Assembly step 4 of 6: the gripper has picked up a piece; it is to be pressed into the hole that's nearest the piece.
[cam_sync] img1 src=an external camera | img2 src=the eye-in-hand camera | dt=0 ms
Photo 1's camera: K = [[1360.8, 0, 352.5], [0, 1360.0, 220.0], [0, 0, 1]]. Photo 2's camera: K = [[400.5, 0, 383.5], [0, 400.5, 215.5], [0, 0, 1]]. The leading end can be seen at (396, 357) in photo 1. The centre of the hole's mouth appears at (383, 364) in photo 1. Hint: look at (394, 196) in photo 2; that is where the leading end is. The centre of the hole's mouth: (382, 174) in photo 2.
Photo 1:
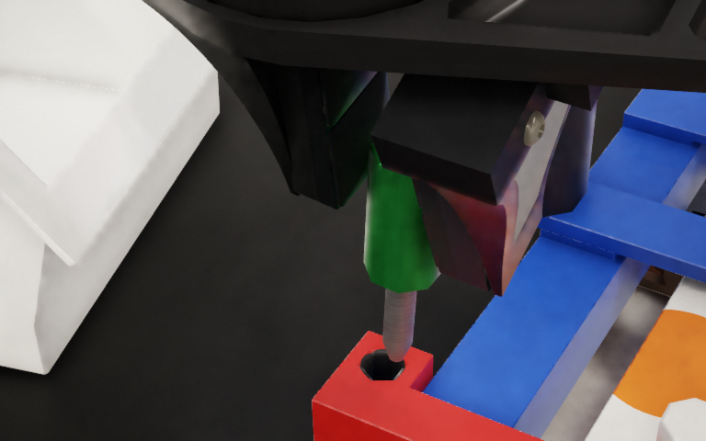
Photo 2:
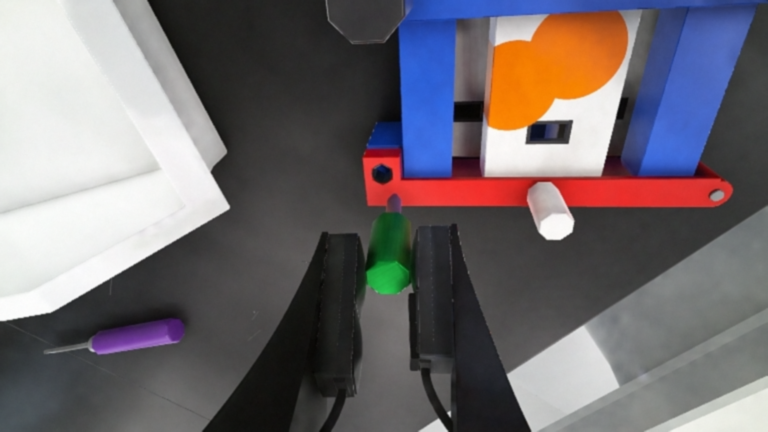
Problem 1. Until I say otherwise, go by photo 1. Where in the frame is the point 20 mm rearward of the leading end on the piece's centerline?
(401, 285)
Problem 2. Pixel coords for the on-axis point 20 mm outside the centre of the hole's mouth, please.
(382, 293)
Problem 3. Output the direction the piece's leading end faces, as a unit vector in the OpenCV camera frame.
[-0.03, 0.76, 0.64]
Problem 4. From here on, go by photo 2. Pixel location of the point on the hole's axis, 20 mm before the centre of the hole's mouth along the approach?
(375, 196)
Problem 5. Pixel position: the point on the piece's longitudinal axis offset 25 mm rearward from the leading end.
(391, 228)
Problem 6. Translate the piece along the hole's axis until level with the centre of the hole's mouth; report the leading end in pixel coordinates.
(397, 185)
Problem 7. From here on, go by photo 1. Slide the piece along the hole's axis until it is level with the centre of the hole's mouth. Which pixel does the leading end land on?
(396, 391)
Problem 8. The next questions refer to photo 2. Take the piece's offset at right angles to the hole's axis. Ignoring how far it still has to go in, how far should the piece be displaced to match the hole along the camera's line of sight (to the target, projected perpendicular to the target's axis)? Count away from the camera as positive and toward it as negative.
-3.7 mm
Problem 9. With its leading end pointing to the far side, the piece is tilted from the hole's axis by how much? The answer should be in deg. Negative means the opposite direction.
0.8
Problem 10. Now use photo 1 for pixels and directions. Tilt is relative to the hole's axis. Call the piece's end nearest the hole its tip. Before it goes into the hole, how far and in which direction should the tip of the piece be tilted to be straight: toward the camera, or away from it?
1.8° toward the camera
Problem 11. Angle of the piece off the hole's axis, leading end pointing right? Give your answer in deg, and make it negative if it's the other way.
-2.9
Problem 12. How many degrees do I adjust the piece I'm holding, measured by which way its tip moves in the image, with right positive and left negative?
2.9°
